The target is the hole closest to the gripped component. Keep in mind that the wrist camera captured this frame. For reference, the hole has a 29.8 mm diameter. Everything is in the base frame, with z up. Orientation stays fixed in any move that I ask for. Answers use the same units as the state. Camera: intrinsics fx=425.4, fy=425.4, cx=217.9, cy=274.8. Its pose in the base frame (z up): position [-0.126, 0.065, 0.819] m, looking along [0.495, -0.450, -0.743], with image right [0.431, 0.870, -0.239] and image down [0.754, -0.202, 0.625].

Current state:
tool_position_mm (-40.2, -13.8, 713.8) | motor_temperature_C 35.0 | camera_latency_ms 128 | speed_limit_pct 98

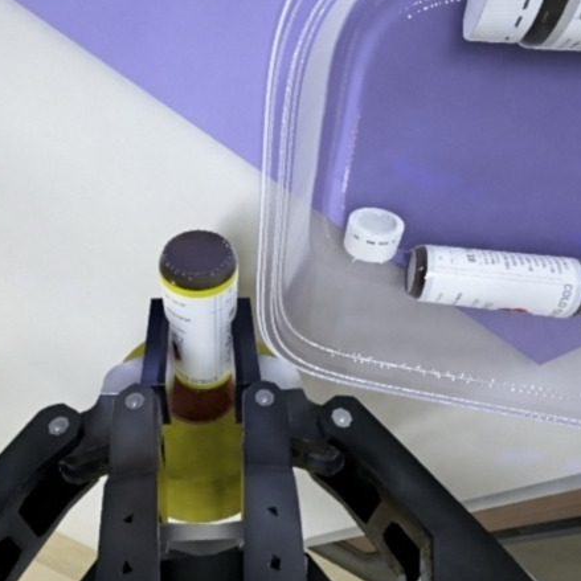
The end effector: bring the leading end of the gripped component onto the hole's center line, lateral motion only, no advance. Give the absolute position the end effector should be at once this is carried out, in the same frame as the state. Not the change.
(-40.9, -15.2, 716.6)
